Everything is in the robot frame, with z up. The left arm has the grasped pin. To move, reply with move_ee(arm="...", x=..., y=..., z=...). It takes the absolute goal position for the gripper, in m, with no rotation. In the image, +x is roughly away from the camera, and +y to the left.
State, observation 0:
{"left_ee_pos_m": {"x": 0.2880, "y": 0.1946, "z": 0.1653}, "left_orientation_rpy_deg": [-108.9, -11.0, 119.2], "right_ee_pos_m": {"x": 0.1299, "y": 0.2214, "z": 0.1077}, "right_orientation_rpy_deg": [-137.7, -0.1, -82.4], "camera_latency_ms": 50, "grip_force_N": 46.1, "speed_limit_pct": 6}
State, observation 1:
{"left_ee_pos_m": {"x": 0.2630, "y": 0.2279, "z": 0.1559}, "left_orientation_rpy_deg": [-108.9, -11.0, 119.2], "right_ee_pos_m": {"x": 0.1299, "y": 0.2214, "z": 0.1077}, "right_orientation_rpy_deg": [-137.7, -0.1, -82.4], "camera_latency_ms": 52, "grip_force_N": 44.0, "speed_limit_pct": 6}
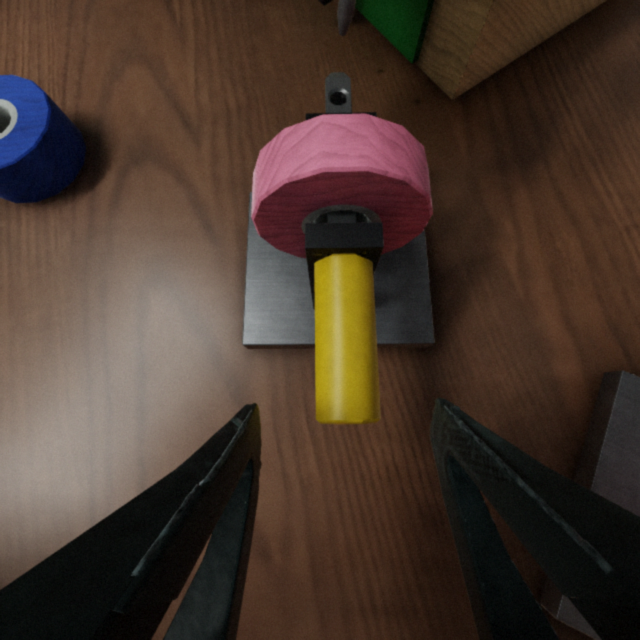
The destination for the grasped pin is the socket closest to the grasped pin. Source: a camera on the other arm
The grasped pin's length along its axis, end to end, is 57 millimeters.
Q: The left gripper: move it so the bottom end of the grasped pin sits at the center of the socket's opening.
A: move_ee(arm="left", x=0.2629, y=0.2284, z=0.1305)
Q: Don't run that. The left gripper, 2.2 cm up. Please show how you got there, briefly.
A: Now at {"x": 0.2630, "y": 0.2279, "z": 0.1559}
Move by {"x": 0.0000, "y": 0.0000, "z": 0.0220}
x: 0.2630 + 0.0000 = 0.2630
y: 0.2279 + 0.0000 = 0.2279
z: 0.1559 + 0.0220 = 0.1779
Final answer: move_ee(arm="left", x=0.2630, y=0.2279, z=0.1779)
